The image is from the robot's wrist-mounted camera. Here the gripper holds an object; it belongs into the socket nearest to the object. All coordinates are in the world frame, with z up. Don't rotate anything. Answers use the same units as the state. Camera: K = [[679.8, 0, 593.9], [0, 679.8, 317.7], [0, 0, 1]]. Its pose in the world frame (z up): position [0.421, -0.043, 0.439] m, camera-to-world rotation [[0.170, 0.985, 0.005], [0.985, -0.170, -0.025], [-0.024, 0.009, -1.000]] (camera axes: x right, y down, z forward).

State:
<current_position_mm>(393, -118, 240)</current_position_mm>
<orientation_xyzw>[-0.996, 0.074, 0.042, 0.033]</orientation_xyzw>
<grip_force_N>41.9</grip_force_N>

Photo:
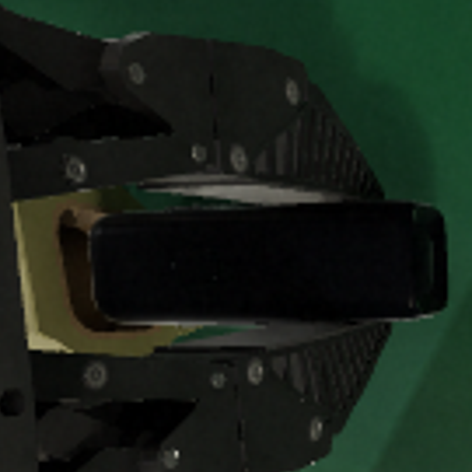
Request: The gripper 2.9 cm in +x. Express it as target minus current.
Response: (29, 0, 0)

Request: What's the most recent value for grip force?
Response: 41.9 N
